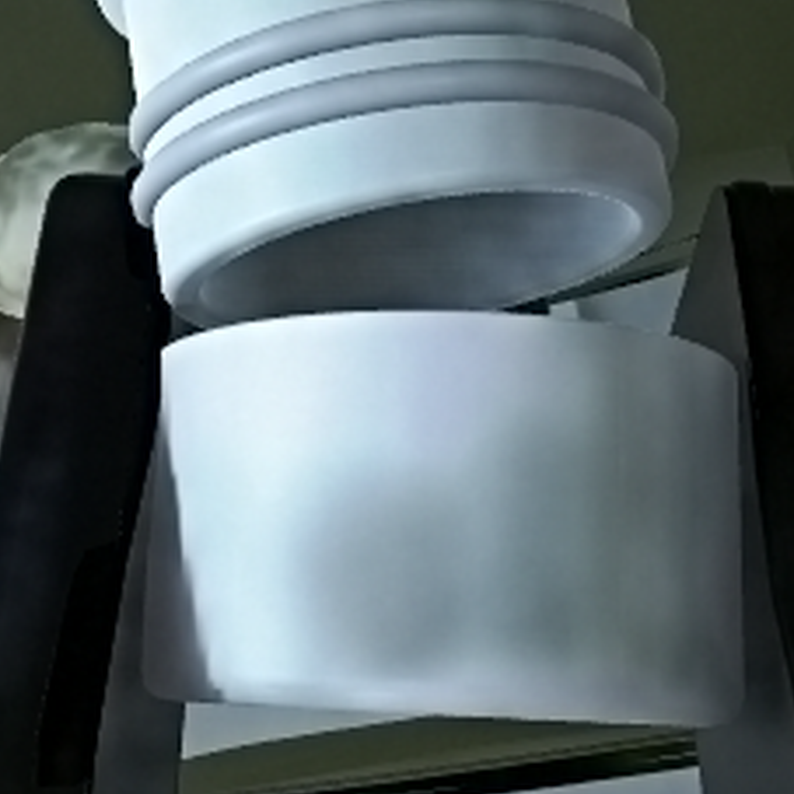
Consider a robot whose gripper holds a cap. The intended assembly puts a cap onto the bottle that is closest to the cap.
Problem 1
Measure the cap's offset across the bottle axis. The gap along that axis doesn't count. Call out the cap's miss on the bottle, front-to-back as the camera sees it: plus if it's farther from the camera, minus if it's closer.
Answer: +4.3 mm
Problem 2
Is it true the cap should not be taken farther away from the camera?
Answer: Yes
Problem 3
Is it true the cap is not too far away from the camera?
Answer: No
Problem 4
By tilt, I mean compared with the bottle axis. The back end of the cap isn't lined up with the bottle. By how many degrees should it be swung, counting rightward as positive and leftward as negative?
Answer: +11°
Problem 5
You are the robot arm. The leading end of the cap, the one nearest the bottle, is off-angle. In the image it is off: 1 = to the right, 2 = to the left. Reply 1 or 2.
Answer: 1
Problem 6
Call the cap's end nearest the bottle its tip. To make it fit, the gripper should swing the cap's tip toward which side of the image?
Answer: Left
